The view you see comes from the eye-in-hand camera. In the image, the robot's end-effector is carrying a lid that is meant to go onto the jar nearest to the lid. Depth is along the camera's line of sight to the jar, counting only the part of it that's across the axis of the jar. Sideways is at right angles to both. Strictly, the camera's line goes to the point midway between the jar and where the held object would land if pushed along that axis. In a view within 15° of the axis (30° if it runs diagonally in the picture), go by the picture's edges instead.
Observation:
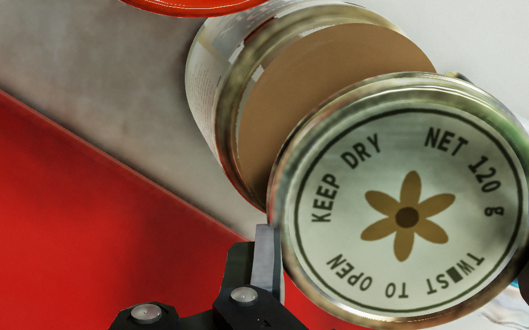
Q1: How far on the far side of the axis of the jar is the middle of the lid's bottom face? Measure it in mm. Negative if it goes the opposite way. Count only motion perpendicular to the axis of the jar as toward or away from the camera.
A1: +13.2
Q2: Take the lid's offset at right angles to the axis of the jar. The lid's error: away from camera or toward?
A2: Away from the camera.
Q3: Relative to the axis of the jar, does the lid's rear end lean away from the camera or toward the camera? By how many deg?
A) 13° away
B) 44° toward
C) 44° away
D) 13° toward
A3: D
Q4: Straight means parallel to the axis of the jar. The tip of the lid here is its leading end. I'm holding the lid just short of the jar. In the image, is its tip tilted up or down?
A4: Up
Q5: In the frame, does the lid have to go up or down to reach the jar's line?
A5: It has to go up in the frame.
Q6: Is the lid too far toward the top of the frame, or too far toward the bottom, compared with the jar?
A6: Too far toward the bottom
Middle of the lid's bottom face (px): (400, 204)
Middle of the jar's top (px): (346, 136)
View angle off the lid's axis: 27°
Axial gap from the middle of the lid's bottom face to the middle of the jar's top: 24.3 mm
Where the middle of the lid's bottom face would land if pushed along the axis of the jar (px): (363, 172)
